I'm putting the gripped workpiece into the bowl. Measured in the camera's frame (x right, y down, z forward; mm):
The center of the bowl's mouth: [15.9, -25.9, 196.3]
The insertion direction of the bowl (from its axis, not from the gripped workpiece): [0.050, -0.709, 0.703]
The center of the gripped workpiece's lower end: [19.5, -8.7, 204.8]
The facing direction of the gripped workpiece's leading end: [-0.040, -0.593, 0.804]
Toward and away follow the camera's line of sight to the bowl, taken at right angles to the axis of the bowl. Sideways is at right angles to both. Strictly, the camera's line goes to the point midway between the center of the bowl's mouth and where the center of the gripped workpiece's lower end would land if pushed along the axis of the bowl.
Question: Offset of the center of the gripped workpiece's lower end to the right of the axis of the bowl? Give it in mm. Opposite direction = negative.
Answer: +2.5
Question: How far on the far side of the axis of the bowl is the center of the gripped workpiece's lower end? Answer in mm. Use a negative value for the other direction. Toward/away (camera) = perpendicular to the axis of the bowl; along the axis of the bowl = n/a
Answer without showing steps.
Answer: +18.4
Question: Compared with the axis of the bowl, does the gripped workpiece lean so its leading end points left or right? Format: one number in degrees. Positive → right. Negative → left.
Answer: -6
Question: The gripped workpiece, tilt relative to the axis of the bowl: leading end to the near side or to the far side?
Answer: Far side
